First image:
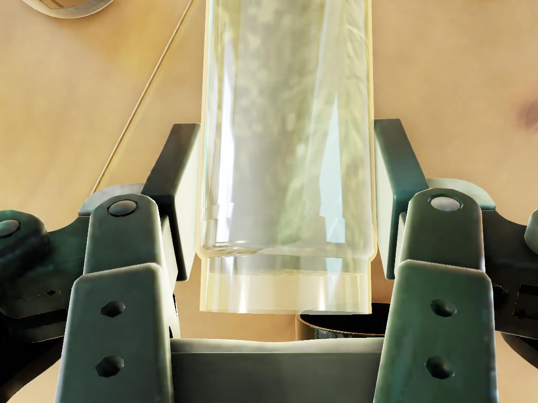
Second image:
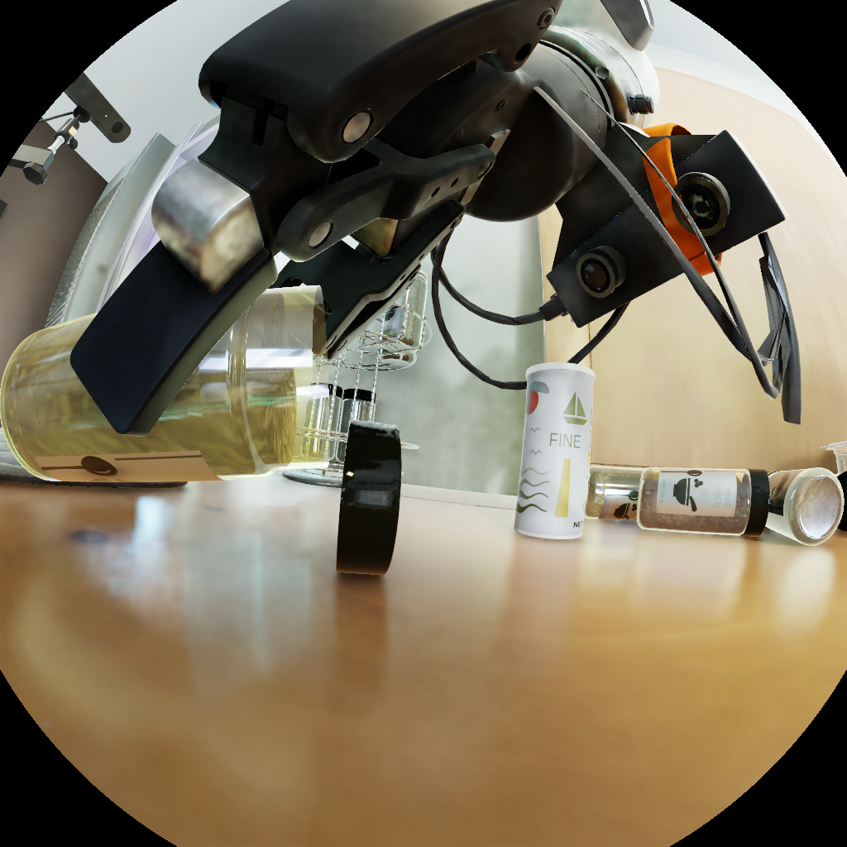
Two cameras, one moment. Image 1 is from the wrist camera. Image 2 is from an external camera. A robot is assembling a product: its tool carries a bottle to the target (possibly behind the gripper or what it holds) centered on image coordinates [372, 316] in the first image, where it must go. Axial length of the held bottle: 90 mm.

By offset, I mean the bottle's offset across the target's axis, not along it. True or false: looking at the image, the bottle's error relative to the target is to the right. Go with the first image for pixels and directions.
False

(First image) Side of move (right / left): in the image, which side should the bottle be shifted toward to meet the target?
Right

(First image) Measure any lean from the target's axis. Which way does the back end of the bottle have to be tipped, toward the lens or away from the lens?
Toward the lens

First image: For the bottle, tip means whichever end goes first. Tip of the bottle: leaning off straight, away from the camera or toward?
Toward

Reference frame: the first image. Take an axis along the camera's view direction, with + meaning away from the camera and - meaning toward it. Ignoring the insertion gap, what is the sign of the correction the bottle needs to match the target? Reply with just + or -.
+
